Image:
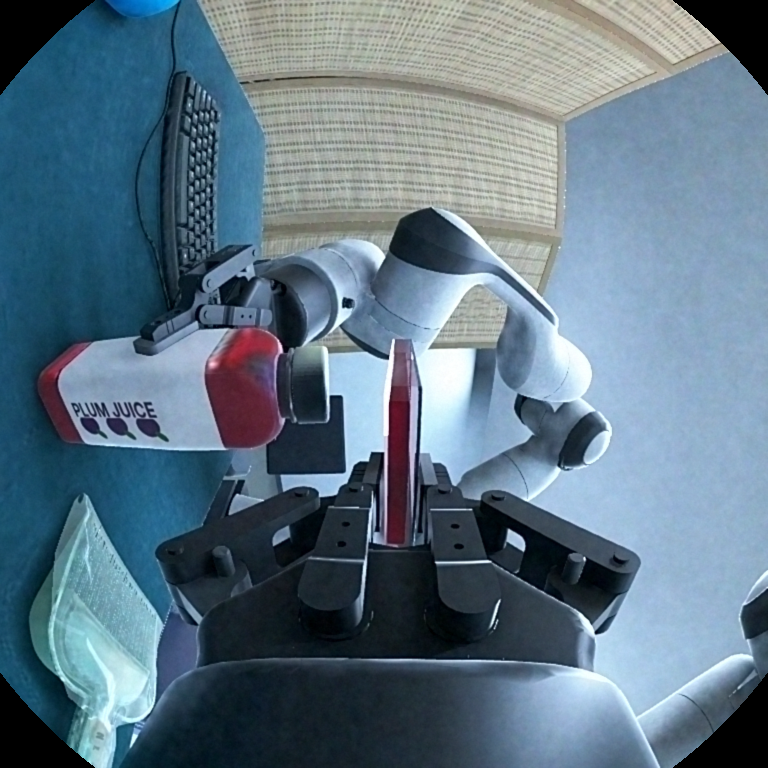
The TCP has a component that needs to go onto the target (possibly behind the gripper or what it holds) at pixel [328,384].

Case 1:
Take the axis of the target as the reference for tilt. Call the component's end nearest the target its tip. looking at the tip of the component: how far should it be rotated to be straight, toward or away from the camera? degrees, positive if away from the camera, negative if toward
-11°

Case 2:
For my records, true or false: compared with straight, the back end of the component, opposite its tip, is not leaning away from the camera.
True

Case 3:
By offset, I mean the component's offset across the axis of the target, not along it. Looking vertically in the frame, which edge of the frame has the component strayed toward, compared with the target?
The bottom edge

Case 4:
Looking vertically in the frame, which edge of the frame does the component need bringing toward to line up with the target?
The top edge

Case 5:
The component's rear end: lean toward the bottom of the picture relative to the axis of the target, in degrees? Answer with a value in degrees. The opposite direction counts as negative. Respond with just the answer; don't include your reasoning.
3

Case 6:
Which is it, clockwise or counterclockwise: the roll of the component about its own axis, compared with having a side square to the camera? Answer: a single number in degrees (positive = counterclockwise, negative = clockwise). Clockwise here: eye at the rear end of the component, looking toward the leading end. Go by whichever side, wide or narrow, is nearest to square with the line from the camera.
23
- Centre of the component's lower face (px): (389, 427)
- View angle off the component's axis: 88°
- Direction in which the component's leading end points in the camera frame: [-1.00, -0.02, 0.05]
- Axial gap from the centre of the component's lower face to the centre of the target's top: 34.9 mm
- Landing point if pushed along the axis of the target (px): (329, 430)
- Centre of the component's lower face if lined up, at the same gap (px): (389, 383)
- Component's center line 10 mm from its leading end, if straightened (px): (406, 427)
